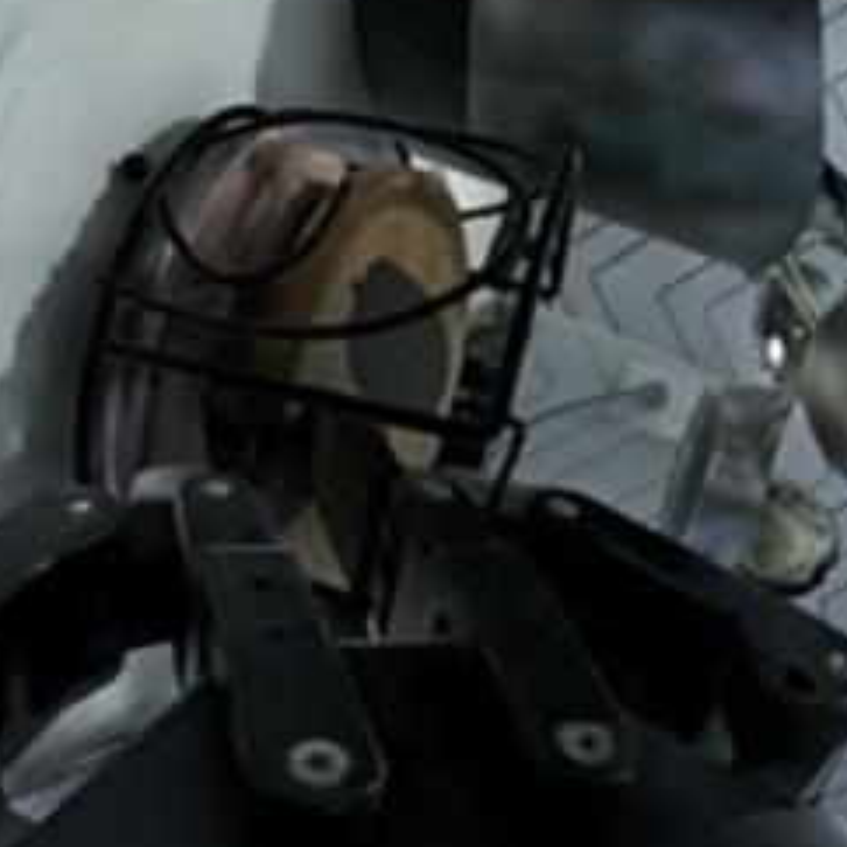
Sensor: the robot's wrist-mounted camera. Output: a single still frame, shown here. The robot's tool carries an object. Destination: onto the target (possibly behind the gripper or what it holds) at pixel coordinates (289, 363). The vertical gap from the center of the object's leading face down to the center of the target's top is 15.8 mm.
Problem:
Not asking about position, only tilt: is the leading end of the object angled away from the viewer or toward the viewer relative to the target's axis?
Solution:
away

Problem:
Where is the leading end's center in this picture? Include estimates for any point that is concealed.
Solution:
[352, 383]

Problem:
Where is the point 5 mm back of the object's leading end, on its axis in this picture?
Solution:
[372, 389]

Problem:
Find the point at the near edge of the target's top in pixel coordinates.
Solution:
[218, 341]

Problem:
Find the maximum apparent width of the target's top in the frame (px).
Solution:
426 px

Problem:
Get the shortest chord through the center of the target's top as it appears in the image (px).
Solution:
120 px

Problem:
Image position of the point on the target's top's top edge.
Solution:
[347, 160]

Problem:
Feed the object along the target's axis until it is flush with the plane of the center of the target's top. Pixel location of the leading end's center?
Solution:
[289, 363]

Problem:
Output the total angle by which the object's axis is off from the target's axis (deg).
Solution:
11°
